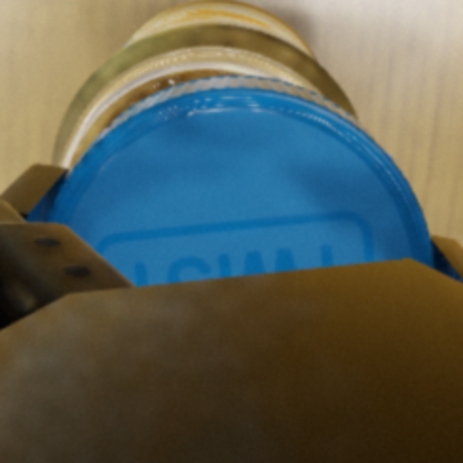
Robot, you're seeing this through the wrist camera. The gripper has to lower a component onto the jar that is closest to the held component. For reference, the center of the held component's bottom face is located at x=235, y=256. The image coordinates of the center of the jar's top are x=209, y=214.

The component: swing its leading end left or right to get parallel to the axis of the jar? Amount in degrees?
0 degrees
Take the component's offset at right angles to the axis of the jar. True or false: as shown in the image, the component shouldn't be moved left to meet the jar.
False
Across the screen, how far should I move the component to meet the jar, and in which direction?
5.6 mm to the left
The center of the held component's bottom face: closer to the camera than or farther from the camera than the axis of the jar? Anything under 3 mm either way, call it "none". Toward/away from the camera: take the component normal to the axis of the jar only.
farther
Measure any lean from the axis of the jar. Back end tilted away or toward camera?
toward
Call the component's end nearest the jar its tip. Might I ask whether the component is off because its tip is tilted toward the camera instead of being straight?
No
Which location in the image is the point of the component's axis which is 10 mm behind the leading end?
x=236, y=272
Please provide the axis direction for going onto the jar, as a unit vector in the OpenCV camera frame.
[-0.04, -0.19, 0.98]
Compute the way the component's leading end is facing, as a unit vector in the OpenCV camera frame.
[-0.04, -0.13, 0.99]
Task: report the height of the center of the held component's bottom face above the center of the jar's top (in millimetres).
9.7 mm
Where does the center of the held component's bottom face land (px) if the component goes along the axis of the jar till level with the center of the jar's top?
x=235, y=240
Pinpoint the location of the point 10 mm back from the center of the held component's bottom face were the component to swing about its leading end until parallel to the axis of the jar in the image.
x=236, y=275
